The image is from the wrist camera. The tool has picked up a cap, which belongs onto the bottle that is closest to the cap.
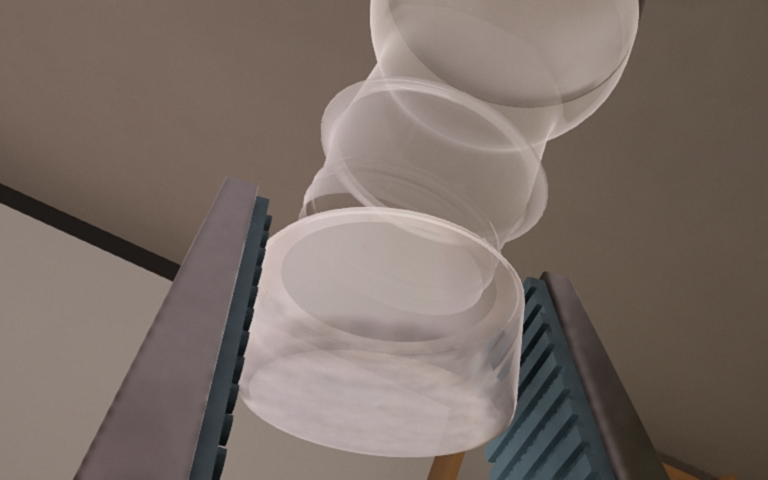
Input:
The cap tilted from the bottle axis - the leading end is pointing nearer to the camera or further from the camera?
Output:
Further
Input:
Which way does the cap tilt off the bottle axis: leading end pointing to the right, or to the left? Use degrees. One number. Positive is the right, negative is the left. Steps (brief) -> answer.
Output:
Leading end at (387, 289)
20 mm back along its center line: (371, 408)
If it were straight, that would be at (336, 403)
The difference has a component of 33.8 px to the right
At about 7.06 px/mm, that's 33.8 / 7.06 = 4.8 mm
Its rear end leans asin(4.8 / 20) = 14° that way, so its leading end points to the left
Answer: -14
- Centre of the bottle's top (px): (394, 244)
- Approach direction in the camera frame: [0.37, -0.78, 0.50]
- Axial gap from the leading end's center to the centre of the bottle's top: 8.1 mm
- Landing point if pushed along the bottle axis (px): (405, 248)
